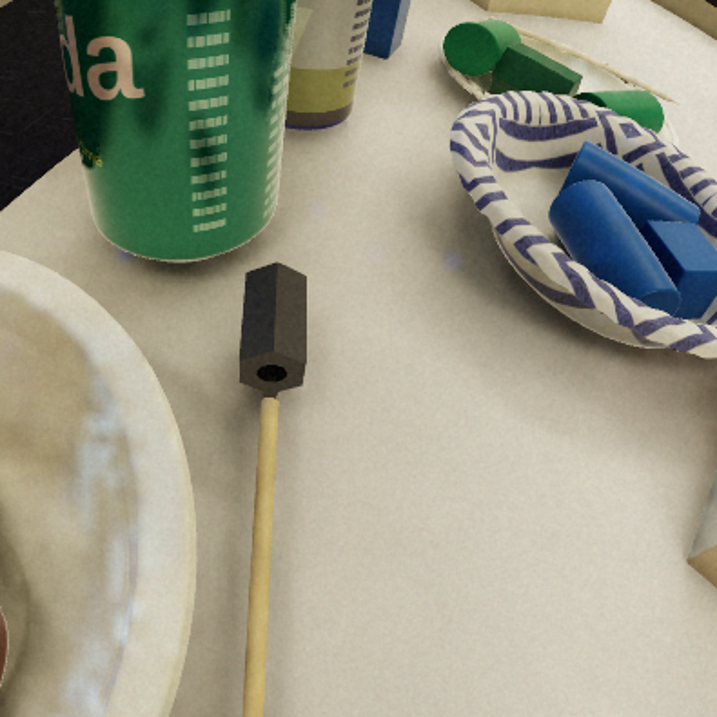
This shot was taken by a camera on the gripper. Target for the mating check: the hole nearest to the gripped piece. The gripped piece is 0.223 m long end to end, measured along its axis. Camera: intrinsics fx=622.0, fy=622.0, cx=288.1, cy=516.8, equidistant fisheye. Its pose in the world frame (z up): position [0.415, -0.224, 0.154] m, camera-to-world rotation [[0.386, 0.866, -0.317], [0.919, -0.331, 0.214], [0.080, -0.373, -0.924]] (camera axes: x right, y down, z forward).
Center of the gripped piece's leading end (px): (269, 401)
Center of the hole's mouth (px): (271, 373)
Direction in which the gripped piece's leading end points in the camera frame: [0.04, -0.93, 0.37]
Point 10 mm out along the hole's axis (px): (270, 406)
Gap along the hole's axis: 6 mm
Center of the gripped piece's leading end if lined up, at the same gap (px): (271, 393)
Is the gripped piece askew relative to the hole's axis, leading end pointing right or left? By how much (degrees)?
Right, 1.0 degrees
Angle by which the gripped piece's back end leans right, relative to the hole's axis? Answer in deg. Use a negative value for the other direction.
-1.0
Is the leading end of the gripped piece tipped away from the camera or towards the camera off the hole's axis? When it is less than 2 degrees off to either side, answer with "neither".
neither
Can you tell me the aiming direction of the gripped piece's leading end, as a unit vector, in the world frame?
[-0.91, 0.42, 0.00]
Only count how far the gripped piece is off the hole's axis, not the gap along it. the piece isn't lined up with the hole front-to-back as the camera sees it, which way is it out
back, away from the camera
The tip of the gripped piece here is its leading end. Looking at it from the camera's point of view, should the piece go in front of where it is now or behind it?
front
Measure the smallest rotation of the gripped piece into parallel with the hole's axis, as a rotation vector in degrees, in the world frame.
[0, 0, 1]
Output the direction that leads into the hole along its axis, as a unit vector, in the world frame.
[-0.91, 0.40, 0.00]
